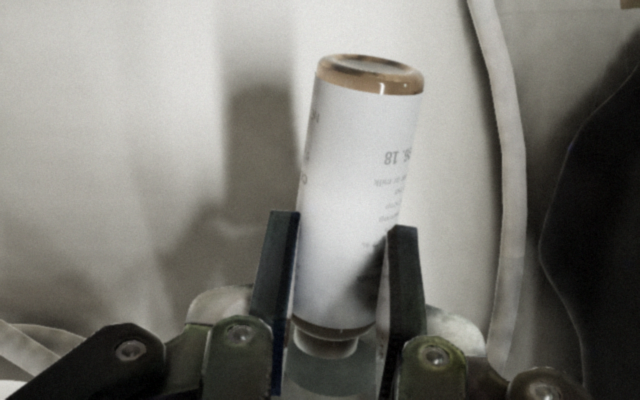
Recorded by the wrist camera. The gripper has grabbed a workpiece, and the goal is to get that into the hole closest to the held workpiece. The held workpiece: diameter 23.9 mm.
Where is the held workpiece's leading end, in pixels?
[325, 340]
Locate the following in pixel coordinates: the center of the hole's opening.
[331, 362]
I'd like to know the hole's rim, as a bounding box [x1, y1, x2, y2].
[281, 331, 382, 396]
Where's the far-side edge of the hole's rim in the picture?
[335, 331]
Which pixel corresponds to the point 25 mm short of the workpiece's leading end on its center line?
[340, 251]
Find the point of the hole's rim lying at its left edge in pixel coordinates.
[281, 355]
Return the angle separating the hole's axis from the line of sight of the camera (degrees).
51
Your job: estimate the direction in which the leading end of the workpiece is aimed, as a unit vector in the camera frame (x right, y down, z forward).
[-0.14, 0.92, 0.36]
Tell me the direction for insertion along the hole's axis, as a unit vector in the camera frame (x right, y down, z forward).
[-0.10, 0.89, 0.44]
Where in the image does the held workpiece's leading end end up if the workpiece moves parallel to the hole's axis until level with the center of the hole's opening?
[324, 346]
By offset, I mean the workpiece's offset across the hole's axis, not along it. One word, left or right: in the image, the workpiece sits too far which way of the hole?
left
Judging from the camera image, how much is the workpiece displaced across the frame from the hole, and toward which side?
2.3 mm toward the left
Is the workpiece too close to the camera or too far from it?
Too far
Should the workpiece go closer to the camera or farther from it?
Closer
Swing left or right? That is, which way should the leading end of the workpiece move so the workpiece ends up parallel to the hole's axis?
right
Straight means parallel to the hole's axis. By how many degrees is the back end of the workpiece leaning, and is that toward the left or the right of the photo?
2°, toward the right.
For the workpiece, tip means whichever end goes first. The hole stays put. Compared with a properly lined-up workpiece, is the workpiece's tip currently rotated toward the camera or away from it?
The tip is rotated 5° toward the camera.
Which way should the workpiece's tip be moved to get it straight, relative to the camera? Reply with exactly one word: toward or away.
away
